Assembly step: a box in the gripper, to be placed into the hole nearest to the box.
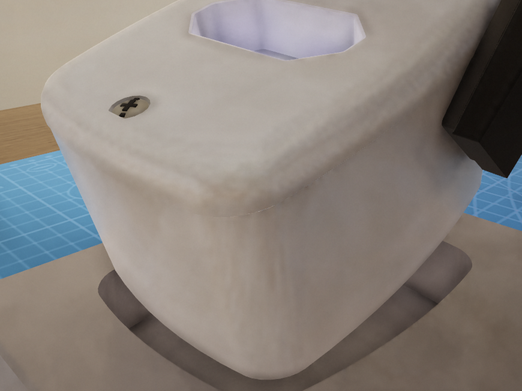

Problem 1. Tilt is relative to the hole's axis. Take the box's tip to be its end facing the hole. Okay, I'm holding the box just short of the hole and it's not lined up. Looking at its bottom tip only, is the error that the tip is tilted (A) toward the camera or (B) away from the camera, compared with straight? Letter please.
B
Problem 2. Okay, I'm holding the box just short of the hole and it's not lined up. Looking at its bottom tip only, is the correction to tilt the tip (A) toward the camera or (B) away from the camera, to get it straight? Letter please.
A
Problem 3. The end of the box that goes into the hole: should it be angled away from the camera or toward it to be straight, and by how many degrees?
Toward the camera, 18°
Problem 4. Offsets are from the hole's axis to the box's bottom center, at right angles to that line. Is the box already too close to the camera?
No
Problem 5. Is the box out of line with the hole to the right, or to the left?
right
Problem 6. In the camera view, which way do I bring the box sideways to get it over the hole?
To the left
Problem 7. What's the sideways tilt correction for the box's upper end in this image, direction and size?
Right, 7°
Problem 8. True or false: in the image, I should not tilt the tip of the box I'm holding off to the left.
False
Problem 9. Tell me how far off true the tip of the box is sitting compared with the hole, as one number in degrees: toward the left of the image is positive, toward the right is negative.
-7°
